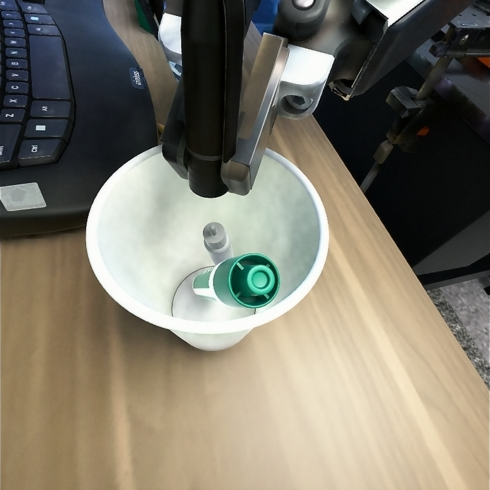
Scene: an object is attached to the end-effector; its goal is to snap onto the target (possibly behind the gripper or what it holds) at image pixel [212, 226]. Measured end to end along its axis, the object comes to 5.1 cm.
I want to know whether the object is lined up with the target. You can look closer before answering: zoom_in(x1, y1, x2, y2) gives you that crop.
zoom_in(60, 70, 290, 300)
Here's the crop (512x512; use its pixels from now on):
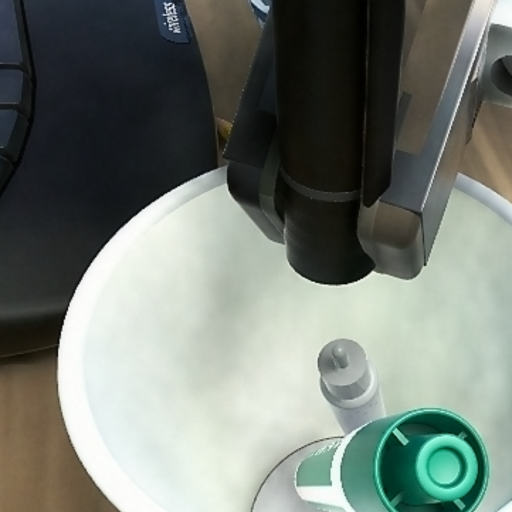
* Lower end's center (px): (333, 251)
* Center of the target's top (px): (338, 347)
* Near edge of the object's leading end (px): (333, 286)
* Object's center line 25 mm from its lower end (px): (334, 64)
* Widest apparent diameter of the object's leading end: 94 px
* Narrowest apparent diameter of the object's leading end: 66 px
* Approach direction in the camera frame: [-0.10, 0.52, 0.85]
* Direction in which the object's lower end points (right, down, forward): [-0.11, 0.56, 0.82]
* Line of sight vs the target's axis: 35 deg
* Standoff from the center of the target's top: 26.4 mm
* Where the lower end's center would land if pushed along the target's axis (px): (334, 362)
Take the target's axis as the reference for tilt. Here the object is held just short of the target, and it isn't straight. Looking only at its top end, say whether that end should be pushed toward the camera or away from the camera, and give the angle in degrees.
Toward the camera, 3°
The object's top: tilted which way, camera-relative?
Away from the camera.
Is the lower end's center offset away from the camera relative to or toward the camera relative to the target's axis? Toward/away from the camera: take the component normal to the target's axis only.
Toward
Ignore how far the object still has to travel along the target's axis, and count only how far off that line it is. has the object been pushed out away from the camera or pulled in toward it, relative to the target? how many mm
pulled in toward the camera, 3.0 mm
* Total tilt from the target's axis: 3 deg
